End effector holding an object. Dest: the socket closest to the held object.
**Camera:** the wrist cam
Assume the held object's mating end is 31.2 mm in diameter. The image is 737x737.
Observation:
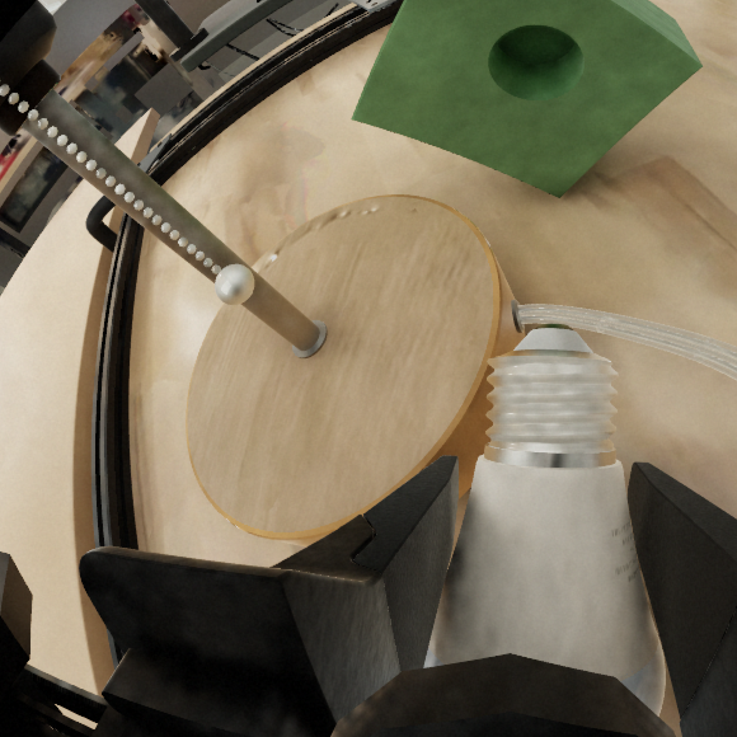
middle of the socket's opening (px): [536, 64]
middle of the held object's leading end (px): [554, 324]
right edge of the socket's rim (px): [584, 64]
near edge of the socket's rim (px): [534, 24]
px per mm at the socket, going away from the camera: 2.4
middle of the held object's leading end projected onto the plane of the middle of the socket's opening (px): [546, 70]
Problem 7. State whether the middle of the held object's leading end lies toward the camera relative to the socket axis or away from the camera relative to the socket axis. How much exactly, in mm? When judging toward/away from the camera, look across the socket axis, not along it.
2.5 mm away
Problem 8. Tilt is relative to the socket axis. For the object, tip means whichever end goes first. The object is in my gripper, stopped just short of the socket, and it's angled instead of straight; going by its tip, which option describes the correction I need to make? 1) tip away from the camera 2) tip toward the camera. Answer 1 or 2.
1
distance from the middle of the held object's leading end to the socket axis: 4.1 mm
